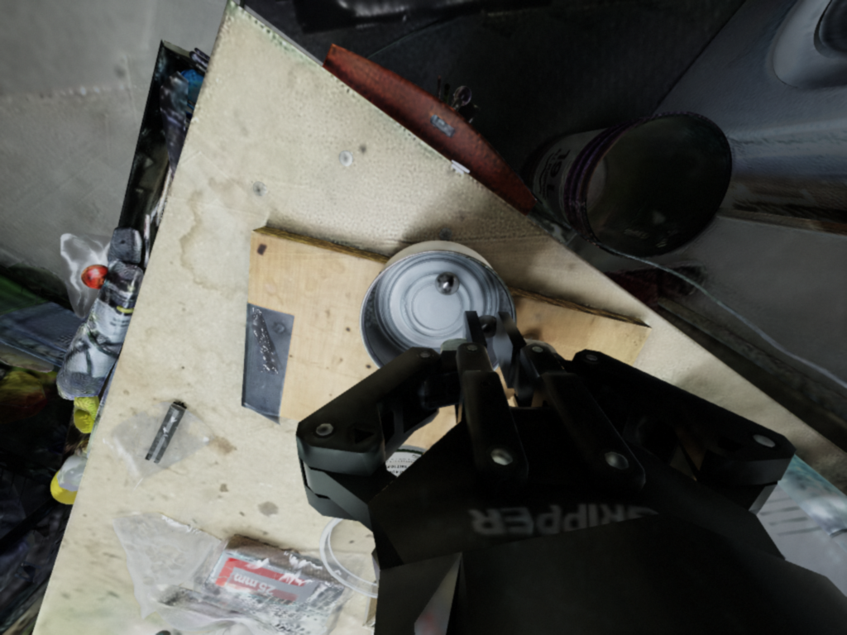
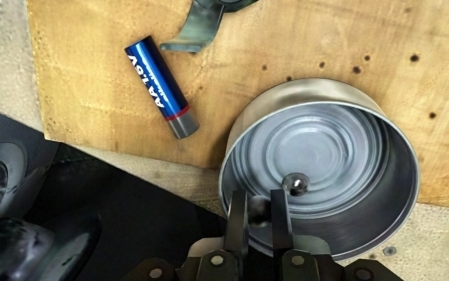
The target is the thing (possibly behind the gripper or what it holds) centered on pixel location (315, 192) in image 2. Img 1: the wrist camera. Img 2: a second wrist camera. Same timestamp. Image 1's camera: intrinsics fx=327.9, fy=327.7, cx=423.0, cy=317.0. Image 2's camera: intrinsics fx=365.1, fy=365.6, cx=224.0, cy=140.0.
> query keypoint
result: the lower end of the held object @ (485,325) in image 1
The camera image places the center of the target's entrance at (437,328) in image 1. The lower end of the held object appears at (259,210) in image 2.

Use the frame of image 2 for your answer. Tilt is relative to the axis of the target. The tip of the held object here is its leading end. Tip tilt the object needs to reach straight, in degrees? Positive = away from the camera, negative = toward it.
-11°
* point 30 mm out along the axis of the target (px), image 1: (438,356)
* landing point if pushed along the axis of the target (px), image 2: (259,202)
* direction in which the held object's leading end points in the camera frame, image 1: [0.03, -0.58, 0.81]

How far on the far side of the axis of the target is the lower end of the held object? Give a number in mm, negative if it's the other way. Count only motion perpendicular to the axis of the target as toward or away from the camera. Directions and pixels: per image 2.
+2.7

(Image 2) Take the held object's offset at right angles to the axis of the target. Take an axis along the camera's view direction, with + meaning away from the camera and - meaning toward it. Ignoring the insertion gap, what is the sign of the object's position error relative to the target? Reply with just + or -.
+
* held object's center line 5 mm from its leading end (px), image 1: (486,331)
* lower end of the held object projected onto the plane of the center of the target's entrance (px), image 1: (483,321)

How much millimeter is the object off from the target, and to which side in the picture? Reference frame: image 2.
25.3 mm to the left

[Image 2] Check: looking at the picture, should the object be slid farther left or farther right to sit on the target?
Farther right
